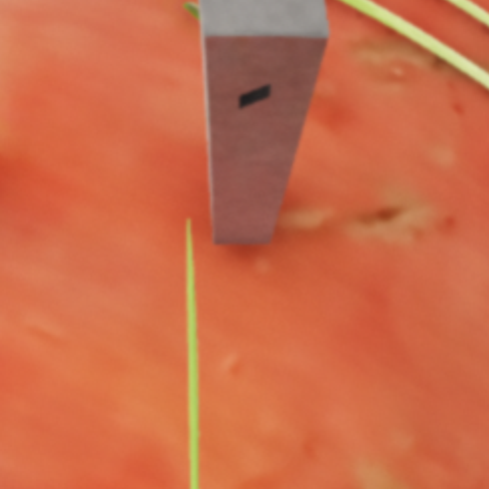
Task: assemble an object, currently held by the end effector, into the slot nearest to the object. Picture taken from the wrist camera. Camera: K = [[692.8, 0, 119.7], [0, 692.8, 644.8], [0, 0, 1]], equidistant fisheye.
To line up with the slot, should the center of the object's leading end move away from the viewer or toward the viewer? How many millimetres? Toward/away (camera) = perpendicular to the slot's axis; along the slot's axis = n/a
Away, 1.9 mm
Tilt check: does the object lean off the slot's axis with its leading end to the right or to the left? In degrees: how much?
0°
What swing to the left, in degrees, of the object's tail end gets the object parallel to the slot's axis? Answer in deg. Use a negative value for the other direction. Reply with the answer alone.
0
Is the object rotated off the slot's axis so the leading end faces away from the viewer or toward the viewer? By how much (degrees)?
Away, 8°
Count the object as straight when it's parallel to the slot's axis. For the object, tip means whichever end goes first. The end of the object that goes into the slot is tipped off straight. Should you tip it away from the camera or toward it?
toward
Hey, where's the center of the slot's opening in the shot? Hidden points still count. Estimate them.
(254, 96)
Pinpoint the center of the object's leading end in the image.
(188, 218)
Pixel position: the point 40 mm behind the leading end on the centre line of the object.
(194, 472)
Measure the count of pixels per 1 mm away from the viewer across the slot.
2.6
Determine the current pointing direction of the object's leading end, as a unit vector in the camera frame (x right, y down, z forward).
[-0.01, -0.98, -0.18]
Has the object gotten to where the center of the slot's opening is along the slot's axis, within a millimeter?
No
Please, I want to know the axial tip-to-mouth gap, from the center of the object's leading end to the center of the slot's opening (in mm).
22.5 mm
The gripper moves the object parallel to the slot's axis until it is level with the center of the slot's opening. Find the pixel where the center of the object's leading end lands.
(180, 93)
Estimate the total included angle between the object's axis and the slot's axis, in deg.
8°
